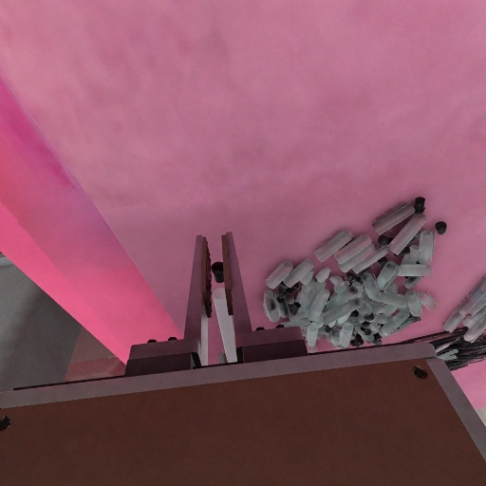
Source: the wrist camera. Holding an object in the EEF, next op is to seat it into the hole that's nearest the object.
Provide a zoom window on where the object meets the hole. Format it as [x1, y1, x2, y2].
[160, 220, 260, 320]
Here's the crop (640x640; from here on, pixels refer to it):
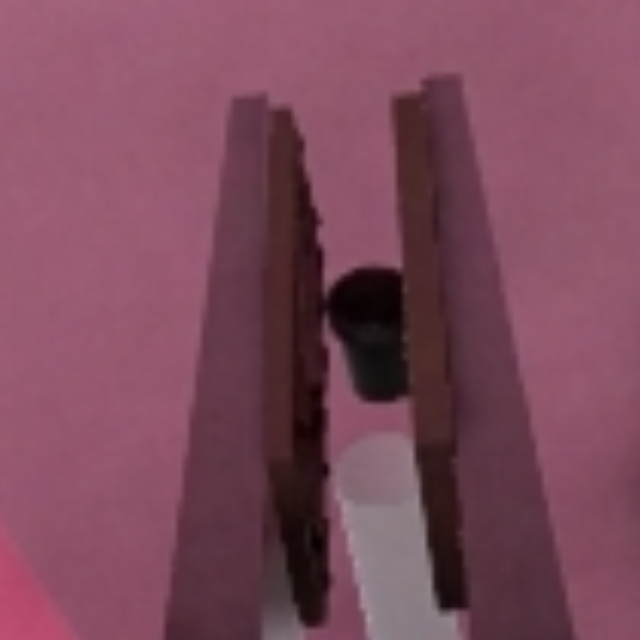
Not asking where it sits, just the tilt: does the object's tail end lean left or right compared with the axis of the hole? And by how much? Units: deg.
0°
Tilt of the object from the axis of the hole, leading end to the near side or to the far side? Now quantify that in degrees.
0°
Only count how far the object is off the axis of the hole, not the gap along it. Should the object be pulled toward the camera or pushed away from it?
pulled
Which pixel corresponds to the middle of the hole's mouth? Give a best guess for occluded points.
(381, 470)
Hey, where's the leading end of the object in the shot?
(385, 377)
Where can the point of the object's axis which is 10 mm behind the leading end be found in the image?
(372, 305)
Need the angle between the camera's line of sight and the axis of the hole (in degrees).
41
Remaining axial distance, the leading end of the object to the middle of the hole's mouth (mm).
10.8 mm
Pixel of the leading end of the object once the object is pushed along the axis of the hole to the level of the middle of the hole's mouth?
(398, 449)
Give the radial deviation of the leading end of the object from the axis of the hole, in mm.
3.1
